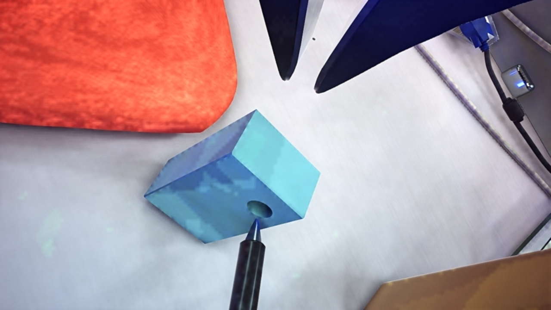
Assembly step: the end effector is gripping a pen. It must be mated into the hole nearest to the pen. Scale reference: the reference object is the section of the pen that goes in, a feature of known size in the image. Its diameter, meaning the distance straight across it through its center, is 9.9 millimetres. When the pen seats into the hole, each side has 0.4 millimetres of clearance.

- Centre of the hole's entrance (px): (259, 209)
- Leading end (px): (256, 218)
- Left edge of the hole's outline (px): (246, 203)
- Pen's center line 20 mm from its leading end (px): (248, 269)
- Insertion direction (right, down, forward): [0.34, -0.71, 0.62]
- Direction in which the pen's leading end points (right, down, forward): [0.12, -0.86, 0.49]
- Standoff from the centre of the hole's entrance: 2 mm
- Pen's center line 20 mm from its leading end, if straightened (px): (236, 263)
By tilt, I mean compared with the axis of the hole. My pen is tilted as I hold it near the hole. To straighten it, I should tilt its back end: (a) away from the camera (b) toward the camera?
b
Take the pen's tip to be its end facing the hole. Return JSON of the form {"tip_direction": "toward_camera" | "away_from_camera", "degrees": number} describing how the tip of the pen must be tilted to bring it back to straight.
{"tip_direction": "away_from_camera", "degrees": 8}
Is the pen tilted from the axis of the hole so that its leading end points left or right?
Left
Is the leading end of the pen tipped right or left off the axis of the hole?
Left
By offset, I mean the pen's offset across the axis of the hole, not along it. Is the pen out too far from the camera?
Yes
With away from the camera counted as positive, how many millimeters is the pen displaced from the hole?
5 mm
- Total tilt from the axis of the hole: 17°
